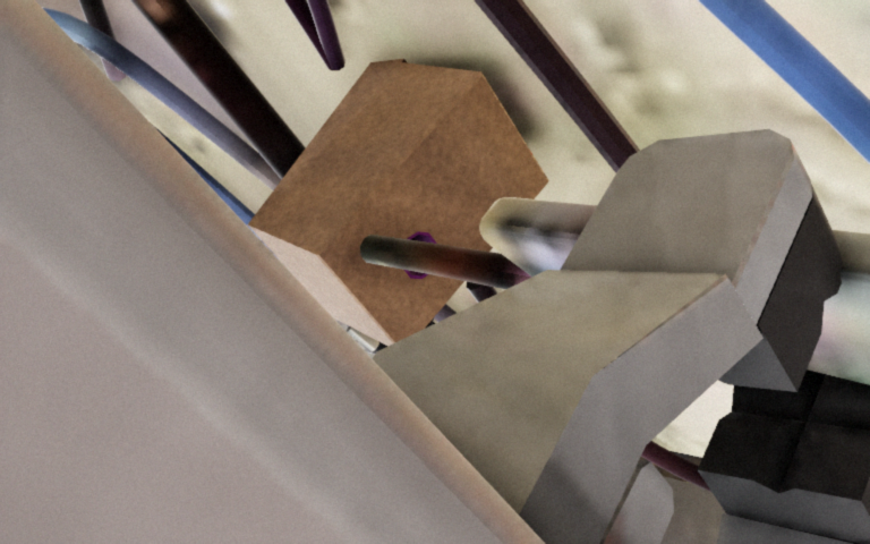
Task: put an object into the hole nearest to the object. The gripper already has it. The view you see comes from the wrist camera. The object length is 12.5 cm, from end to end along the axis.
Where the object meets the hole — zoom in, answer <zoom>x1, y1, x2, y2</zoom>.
<zoom>220, 40, 530, 350</zoom>
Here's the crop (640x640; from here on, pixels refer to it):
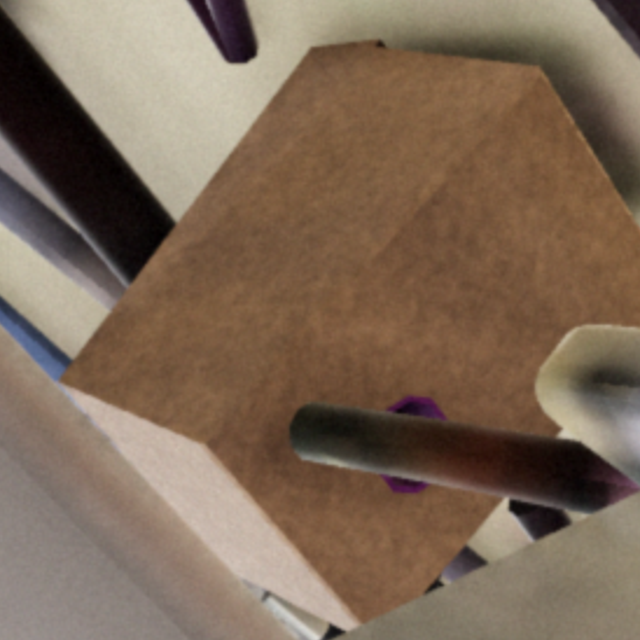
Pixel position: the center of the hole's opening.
(412, 444)
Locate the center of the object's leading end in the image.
(312, 430)
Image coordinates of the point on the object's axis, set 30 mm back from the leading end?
(538, 475)
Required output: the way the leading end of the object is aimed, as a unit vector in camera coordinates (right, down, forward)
[-0.60, -0.13, 0.79]
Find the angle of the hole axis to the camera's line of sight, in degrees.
38°
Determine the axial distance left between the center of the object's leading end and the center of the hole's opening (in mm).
3 mm
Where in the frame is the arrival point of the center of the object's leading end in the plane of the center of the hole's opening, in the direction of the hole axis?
(291, 422)
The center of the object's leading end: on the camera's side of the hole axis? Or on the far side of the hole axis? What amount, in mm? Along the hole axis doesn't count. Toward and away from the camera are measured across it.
Camera's side, 13 mm
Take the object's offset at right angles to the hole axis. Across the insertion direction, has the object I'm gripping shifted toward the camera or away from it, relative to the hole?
It has shifted toward the camera.
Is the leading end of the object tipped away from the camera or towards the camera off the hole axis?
Away
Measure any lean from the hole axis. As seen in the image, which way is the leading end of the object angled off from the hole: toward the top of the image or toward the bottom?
bottom
